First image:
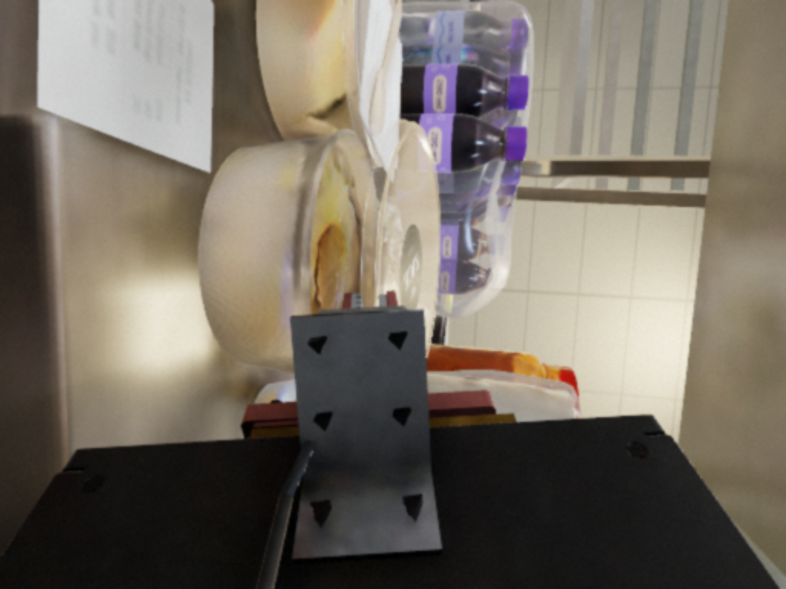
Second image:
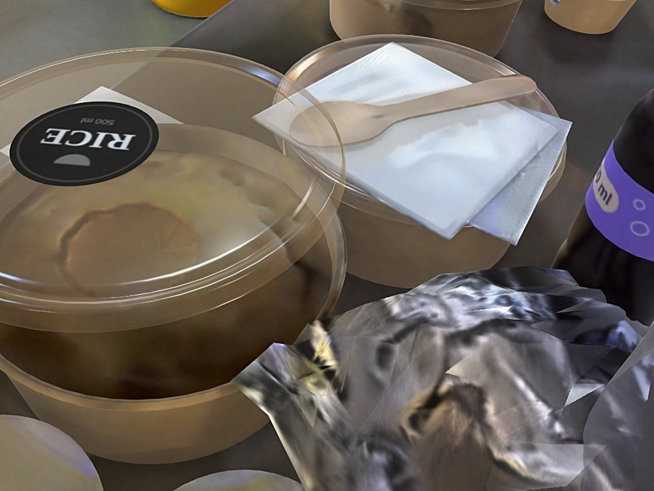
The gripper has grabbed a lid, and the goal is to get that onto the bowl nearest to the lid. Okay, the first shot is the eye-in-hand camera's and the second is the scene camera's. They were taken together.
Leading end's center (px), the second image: [133, 165]
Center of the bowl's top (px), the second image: [158, 238]
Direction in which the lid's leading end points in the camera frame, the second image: [-0.02, 0.72, 0.69]
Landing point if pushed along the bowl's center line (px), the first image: [349, 261]
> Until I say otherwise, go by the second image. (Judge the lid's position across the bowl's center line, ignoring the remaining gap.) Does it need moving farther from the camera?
No.
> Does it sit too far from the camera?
Yes.
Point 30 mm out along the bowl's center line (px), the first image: [403, 263]
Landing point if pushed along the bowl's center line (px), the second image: [142, 229]
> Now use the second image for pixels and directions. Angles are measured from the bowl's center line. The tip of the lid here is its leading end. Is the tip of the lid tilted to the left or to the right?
The tip is tilted to the right.
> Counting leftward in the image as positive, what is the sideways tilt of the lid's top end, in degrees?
3°
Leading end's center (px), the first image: [405, 264]
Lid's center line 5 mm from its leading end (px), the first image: [414, 264]
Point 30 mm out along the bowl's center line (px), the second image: [151, 179]
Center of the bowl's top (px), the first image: [352, 261]
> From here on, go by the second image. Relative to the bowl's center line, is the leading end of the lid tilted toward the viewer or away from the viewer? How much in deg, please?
4° toward
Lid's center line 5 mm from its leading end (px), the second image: [130, 153]
